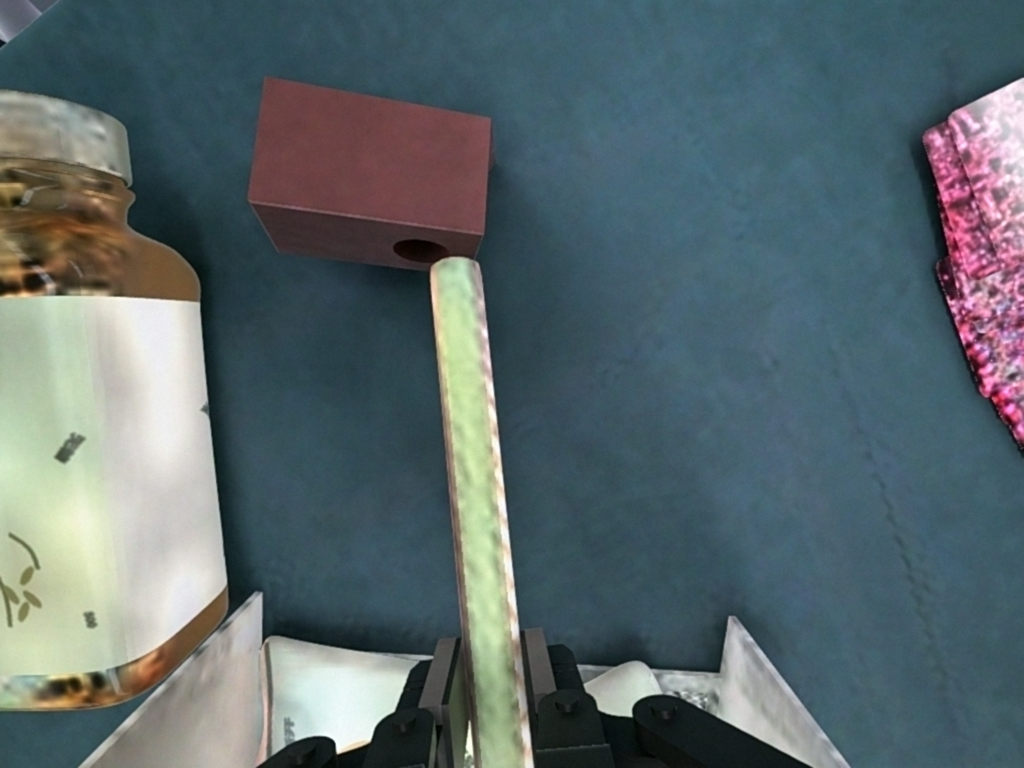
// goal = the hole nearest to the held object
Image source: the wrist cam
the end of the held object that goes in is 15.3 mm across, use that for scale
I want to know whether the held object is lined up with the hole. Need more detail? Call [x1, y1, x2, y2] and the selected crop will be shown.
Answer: [330, 210, 560, 440]
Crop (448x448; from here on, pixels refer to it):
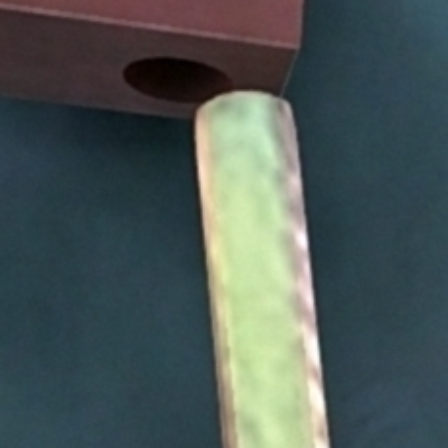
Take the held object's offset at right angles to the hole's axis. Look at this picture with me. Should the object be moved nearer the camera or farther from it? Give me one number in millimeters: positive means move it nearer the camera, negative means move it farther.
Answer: -3.0 mm
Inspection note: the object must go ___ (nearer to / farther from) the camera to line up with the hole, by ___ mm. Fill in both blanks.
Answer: Farther from, 3.0 mm
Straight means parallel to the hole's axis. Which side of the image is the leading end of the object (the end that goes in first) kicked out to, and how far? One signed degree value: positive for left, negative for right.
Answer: 9°
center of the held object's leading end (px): (242, 104)
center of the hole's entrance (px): (178, 81)
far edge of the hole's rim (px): (178, 102)
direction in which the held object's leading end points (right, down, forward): [-0.11, -0.99, 0.10]
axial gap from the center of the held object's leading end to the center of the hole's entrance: 3.8 mm
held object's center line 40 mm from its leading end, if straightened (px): (225, 358)
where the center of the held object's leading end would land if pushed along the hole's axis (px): (244, 81)
